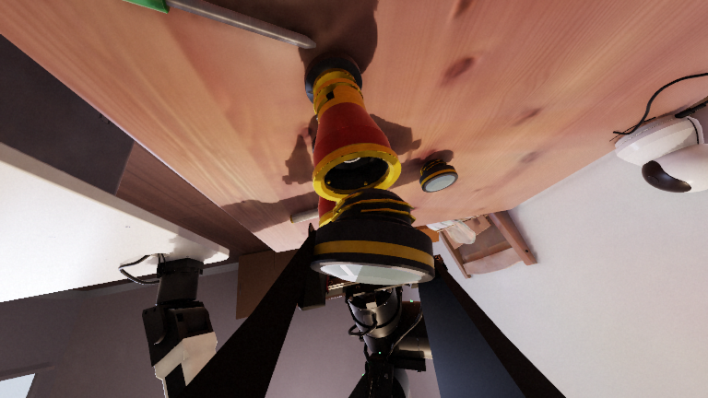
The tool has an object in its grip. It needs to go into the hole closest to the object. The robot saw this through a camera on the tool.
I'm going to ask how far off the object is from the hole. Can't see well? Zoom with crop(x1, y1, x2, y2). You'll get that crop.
crop(270, 90, 510, 330)
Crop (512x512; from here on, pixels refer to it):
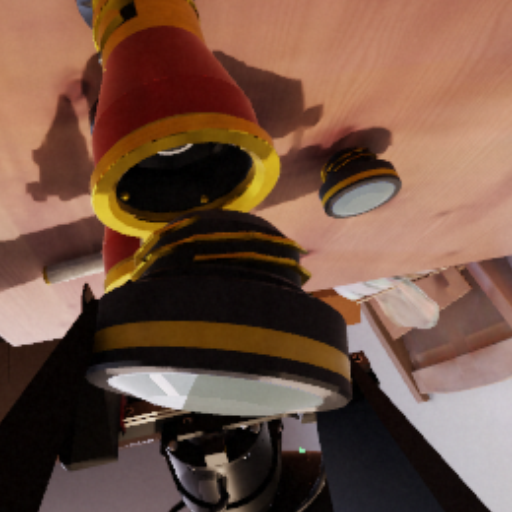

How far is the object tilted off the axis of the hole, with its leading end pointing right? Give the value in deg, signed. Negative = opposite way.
17

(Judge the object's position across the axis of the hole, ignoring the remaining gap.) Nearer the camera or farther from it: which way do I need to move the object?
Farther from it.

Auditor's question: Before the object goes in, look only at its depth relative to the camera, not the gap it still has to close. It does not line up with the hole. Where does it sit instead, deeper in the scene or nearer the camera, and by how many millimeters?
Nearer the camera, 12.8 mm

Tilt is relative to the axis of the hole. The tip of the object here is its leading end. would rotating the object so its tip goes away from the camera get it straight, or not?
no

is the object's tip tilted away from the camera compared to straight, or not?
yes
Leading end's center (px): x=222, y=238
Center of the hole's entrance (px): x=187, y=193
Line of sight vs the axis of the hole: 59°
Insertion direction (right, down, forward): [-0.20, -0.88, 0.44]
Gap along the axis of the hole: 21.8 mm
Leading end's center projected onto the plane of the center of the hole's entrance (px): x=201, y=163
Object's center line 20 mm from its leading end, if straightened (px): x=244, y=319
